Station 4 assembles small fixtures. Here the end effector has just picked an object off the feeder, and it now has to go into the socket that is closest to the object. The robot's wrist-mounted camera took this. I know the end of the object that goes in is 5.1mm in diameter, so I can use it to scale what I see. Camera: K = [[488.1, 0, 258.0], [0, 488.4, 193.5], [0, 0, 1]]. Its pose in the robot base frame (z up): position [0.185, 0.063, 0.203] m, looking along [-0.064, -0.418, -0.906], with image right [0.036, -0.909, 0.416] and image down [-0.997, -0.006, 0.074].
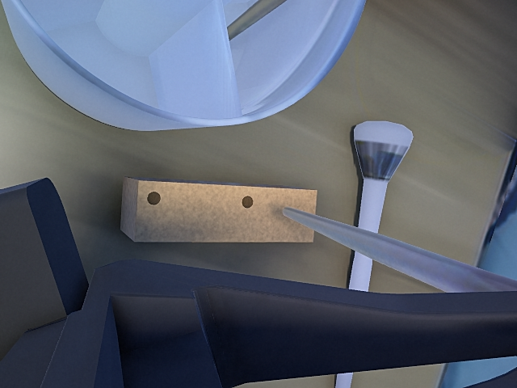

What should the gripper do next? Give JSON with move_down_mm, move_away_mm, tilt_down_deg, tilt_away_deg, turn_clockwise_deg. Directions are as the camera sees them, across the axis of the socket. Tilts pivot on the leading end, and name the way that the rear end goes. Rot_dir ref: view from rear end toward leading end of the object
{"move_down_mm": -0.2, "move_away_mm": -3.1, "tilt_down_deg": -3, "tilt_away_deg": 6, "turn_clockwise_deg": 0}
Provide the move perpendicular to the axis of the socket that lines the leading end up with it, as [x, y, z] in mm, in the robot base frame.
[0.8, 3.0, 0.0]
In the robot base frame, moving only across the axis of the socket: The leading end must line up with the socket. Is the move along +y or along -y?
+y
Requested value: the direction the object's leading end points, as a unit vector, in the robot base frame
[0.04, -0.12, -0.99]
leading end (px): (285, 210)
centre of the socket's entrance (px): (247, 202)
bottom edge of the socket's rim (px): (246, 208)
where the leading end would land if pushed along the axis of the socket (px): (253, 203)
